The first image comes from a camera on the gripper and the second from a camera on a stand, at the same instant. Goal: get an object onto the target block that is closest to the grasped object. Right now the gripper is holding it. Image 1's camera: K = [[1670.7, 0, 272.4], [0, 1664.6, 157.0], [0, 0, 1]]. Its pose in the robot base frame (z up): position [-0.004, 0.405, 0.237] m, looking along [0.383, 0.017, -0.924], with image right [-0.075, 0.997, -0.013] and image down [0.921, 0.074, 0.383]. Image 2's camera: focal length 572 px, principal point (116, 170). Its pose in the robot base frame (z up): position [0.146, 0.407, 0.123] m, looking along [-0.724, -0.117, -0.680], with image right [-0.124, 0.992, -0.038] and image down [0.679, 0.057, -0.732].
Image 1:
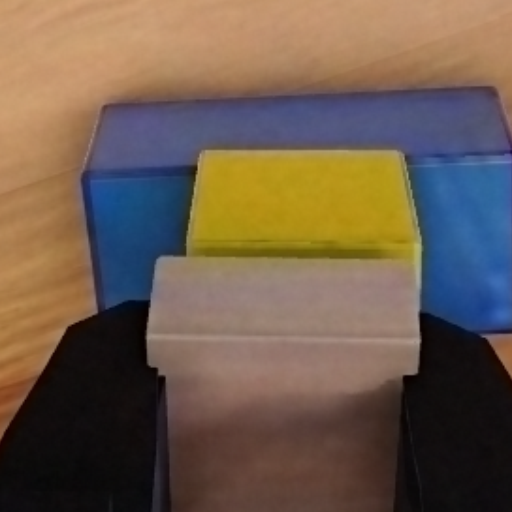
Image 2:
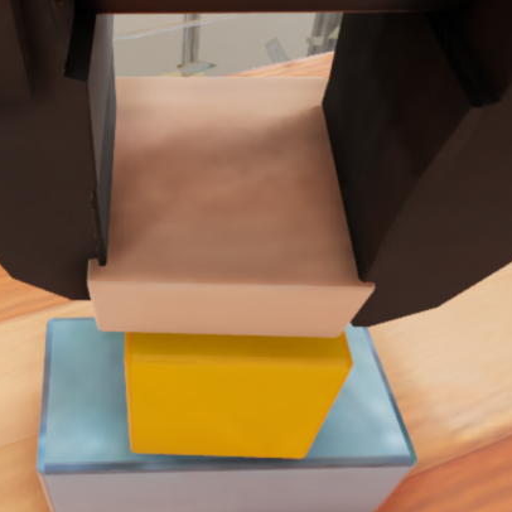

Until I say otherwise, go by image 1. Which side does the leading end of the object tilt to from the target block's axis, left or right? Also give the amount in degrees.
0°
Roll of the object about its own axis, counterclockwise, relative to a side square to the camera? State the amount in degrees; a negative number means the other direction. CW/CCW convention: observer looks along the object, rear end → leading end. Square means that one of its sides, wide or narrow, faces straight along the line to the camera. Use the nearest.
0
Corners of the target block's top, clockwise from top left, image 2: (129, 190), (309, 191), (358, 366), (121, 360)
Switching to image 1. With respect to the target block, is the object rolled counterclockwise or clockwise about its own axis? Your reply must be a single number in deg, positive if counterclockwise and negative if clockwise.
-1
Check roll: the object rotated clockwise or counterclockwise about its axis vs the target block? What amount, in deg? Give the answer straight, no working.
Clockwise, 1°
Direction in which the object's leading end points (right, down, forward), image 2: [0.05, 0.58, 0.81]
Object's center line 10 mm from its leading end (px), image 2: (218, 189)
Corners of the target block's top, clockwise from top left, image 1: (184, 241), (424, 241), (416, 454), (190, 453)
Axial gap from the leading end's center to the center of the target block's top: 5.1 mm
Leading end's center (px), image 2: (211, 229)
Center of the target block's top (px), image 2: (226, 265)
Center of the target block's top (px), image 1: (303, 350)
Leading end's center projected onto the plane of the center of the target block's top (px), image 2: (208, 253)
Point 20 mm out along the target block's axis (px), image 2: (243, 159)
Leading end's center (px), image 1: (283, 355)
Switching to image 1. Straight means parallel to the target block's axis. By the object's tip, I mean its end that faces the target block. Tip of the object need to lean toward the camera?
No
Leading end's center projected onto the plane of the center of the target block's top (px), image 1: (284, 334)
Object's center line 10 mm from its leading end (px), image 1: (282, 412)
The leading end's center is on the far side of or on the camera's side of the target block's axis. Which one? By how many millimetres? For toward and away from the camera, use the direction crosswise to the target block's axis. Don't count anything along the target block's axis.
Camera's side, 2.2 mm
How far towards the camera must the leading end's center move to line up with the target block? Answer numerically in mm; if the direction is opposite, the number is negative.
-2.2
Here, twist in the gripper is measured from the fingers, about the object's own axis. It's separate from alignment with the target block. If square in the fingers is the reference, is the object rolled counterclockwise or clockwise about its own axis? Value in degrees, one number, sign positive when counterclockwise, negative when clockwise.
0
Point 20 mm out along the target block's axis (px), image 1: (304, 438)
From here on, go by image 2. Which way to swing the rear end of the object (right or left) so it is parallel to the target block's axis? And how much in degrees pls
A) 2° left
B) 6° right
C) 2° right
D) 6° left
A
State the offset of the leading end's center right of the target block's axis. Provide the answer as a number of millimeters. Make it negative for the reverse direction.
-2.8
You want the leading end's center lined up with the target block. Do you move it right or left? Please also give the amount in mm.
Right, 2.8 mm
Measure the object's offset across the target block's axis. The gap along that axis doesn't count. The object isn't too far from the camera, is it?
Yes, it is.
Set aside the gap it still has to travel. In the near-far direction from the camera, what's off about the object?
It's too far from the camera.
